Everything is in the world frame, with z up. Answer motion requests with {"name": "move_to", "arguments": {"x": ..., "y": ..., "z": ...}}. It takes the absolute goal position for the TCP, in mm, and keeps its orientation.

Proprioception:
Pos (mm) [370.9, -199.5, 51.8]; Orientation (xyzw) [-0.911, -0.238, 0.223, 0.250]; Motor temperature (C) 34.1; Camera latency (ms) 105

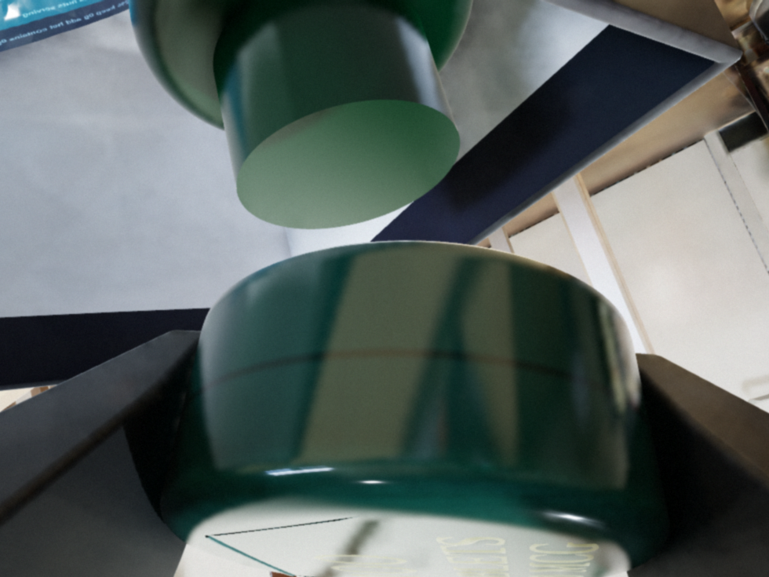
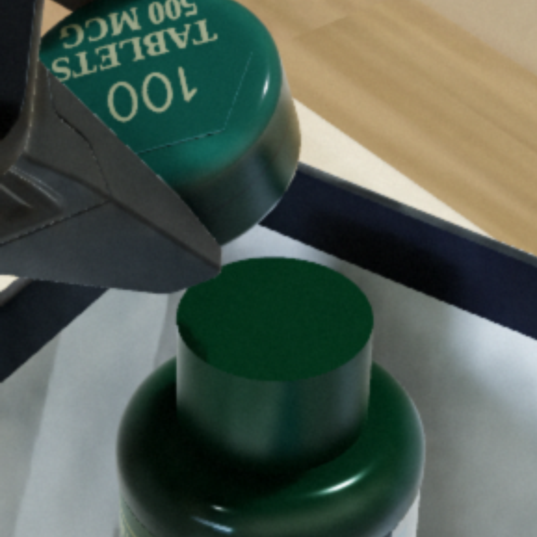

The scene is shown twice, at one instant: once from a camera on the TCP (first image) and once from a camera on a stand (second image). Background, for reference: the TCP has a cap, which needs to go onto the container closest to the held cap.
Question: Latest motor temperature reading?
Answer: 34.1 C

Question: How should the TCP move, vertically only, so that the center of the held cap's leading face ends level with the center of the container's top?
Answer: {"name": "move_to", "arguments": {"x": 370.9, "y": -199.5, "z": 21.3}}
